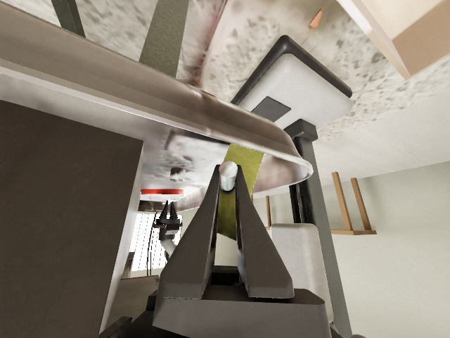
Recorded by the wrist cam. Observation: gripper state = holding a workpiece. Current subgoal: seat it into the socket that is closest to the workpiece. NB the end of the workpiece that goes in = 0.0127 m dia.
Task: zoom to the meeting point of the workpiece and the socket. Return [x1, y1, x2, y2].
[170, 130, 270, 230]
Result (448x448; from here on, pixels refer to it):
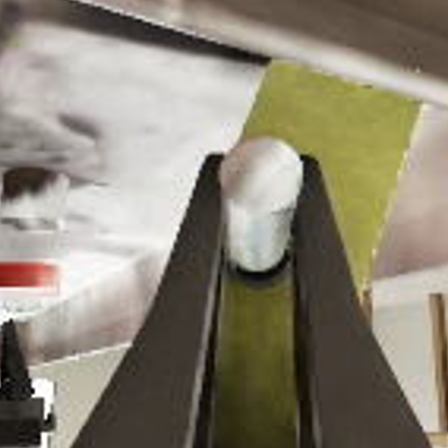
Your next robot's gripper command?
Swing the workpiece's back end 5° left and 2° down in the image, pivoting on its leading end. Then push it straight in.
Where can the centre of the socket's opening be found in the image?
(258, 249)
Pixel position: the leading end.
(256, 245)
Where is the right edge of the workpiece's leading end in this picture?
(284, 245)
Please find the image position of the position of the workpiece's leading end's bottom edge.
(257, 272)
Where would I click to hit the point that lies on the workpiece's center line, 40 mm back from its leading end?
(261, 175)
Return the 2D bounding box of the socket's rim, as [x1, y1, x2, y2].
[226, 218, 291, 281]
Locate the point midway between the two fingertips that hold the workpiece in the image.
(260, 166)
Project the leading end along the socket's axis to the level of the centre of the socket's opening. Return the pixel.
(257, 248)
